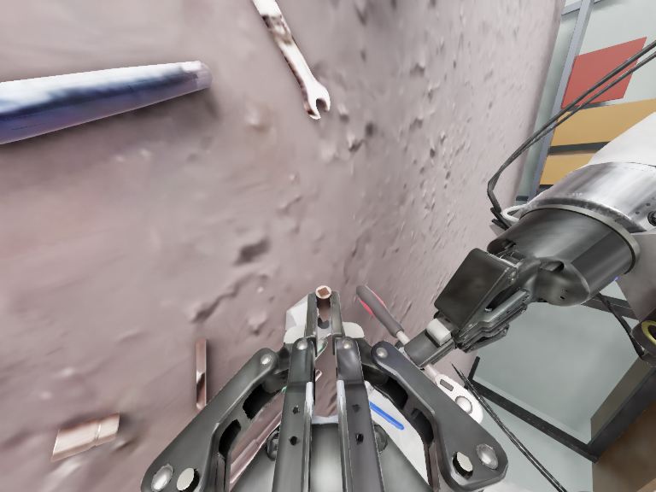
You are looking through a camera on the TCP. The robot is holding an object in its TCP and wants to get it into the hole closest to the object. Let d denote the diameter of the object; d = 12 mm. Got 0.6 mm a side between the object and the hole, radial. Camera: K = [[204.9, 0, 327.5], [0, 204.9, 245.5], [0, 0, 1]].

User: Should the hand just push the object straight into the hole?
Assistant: Not yet. Tilt the object's rear end 6° right and 22° toward the bottom of the picture, pivoting on its leading end. Shift the object 0.6 mm toward the bottom of the picture. Then push it straight in.
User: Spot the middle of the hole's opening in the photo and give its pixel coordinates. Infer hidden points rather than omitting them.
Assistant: (323, 321)
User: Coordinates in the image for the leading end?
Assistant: (324, 317)
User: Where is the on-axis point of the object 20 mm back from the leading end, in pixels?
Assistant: (323, 303)
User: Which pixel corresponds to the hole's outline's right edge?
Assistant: (331, 321)
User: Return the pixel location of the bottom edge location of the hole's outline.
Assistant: (323, 329)
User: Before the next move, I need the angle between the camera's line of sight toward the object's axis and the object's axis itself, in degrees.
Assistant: 30
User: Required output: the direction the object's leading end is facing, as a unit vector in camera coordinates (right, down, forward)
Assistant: [0.01, 0.76, 0.65]
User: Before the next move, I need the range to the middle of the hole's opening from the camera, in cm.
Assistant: 19.1 cm
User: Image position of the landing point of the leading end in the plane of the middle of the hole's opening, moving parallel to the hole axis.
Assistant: (323, 320)
